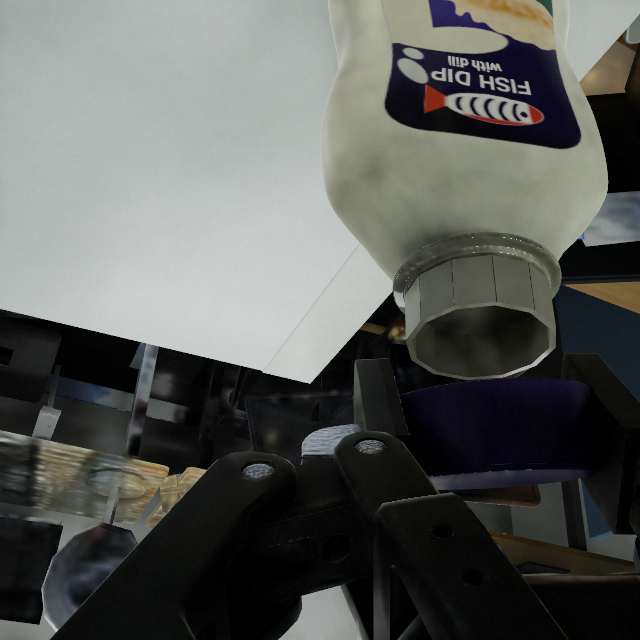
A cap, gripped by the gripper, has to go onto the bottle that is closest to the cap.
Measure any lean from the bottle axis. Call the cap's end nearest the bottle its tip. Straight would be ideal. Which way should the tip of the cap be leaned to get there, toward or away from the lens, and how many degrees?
Away from the lens, 16°
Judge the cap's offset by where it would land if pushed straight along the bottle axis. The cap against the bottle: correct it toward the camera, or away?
away
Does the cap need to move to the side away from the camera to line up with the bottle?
Yes
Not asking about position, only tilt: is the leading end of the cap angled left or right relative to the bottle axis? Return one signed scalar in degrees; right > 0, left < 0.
-1
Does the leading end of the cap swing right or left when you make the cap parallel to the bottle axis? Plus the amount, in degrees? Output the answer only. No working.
1 degree right
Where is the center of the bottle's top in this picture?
(480, 344)
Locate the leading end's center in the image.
(485, 397)
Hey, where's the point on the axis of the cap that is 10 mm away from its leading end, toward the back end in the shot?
(489, 446)
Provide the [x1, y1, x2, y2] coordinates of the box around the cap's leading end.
[386, 375, 589, 415]
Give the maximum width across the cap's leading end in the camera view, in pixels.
203
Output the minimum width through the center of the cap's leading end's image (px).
37
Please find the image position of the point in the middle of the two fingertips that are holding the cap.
(472, 394)
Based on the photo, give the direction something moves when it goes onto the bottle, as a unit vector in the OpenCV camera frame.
[0.04, -0.84, 0.54]
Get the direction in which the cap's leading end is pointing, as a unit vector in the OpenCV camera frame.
[-0.03, -0.96, 0.29]
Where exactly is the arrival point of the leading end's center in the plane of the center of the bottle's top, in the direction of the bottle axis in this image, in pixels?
(477, 311)
